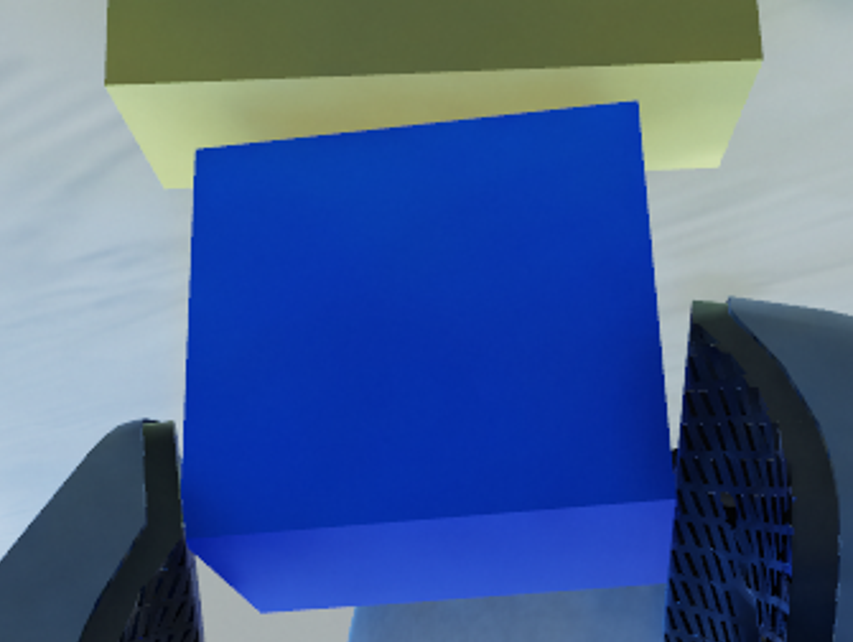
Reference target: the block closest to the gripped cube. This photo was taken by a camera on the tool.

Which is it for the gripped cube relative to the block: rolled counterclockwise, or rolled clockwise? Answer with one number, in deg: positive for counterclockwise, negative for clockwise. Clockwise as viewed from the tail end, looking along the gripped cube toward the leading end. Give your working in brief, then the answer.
Across its leading end, its midline runs from (229, 216) to (646, 173)
Matched to the block, that would run from (222, 203) to (645, 186)
So it's rolled about 8° counterclockwise
=> 8
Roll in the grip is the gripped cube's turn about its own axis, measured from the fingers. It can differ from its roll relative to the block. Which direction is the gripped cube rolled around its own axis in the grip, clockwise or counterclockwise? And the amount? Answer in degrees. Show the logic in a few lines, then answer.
Across its leading end, its midline runs from (229, 216) to (646, 173)
Square in the fingers, that would run from (222, 202) to (645, 188)
So it's rolled about 9° counterclockwise
=> 9° counterclockwise
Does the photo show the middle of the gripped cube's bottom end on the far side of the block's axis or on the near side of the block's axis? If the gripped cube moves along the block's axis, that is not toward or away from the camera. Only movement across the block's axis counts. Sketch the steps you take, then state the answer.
Leading end at (433, 195), block at (437, 130)
Gap along the axis ≈ 5.0 mm
Pushed straight on, it lands at (432, 141)
Its miss has a component of 11.0 px to the far side
Scale that way ≈ 4.24 px/mm
Offset = 11.0 / 4.24 = 2.6 mm
=> far side
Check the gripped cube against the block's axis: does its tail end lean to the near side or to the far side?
near side
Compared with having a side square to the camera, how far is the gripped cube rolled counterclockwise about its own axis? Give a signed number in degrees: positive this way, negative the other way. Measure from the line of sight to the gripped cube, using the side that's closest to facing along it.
9
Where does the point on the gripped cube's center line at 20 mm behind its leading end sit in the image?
(440, 414)
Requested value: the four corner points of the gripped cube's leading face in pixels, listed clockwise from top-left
(184, 150), (638, 100), (652, 234), (267, 272)
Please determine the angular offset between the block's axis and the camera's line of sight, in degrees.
68
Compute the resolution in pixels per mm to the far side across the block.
4.3
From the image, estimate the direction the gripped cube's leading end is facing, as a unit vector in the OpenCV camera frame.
[-0.03, -0.91, 0.42]
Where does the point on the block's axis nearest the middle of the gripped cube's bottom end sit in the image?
(439, 185)
